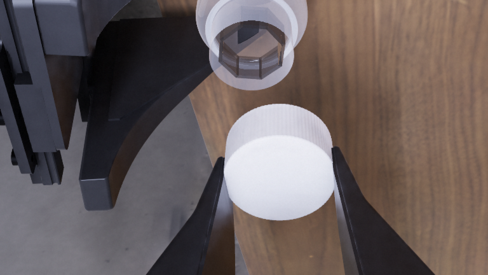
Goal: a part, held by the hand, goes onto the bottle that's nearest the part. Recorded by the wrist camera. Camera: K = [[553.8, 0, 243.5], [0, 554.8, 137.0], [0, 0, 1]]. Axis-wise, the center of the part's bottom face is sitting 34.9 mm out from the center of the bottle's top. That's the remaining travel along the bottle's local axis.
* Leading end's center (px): [278, 147]
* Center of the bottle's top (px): [251, 53]
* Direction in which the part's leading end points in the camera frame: [0.04, -0.61, 0.79]
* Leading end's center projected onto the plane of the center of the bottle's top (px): [275, 84]
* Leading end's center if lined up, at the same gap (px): [252, 115]

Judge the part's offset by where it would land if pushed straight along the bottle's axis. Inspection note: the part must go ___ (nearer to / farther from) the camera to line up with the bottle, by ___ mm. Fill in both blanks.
Nearer to, 15 mm

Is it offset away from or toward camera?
Away

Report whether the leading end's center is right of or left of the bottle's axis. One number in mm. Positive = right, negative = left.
9

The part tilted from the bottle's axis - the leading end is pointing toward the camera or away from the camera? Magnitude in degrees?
Away, 7°

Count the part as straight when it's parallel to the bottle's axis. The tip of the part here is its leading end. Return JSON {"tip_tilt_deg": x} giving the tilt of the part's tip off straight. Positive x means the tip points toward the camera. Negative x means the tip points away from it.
{"tip_tilt_deg": -7}
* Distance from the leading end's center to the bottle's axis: 18 mm
